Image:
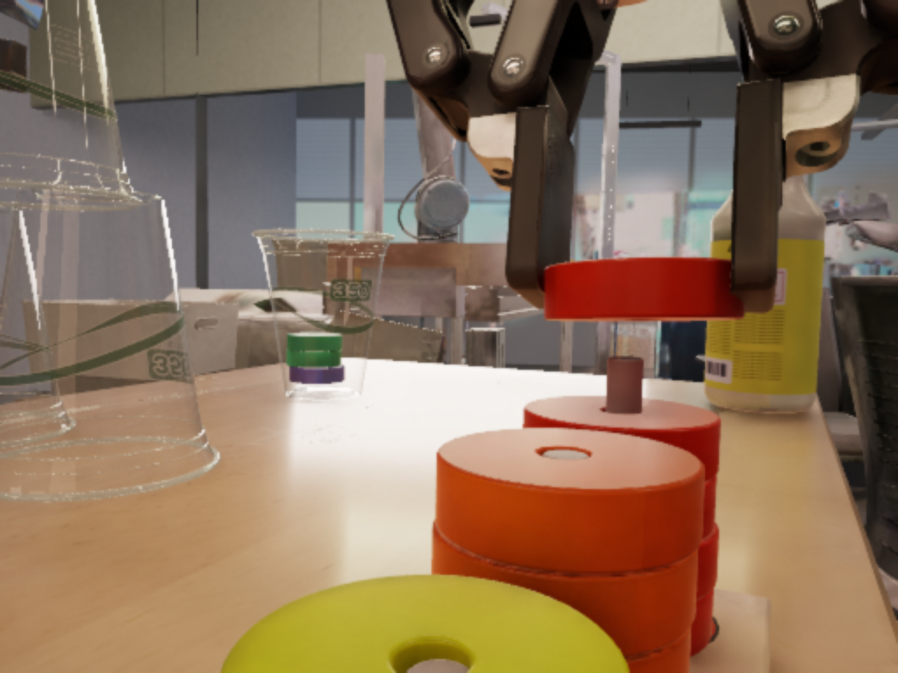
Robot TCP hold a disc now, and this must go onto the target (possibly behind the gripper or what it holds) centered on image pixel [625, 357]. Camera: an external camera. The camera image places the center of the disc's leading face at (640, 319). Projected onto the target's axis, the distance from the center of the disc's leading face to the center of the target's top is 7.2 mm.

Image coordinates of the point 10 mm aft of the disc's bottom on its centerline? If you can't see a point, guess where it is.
(641, 268)
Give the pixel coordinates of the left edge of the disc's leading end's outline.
(544, 320)
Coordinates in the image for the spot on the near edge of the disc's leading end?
(641, 317)
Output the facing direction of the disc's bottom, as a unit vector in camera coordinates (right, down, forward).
[0.00, 1.00, 0.00]
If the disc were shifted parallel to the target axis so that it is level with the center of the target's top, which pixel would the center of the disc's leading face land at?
(639, 357)
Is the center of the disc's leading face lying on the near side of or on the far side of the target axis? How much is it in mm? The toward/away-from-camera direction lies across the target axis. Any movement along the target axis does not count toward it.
Unclear from this view: probably between 7.0 mm to the near side and 8.0 mm to the far side. A closer look or another angle would help.
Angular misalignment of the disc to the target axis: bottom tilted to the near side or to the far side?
near side
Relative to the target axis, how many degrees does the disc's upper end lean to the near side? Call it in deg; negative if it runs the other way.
-4
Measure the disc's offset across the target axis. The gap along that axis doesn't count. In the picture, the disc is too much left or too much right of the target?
Too much right
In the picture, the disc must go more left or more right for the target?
More left
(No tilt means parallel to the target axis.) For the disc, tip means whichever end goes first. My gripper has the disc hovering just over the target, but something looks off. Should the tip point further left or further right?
Further left.
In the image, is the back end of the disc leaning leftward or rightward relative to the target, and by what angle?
Leftward, 2°
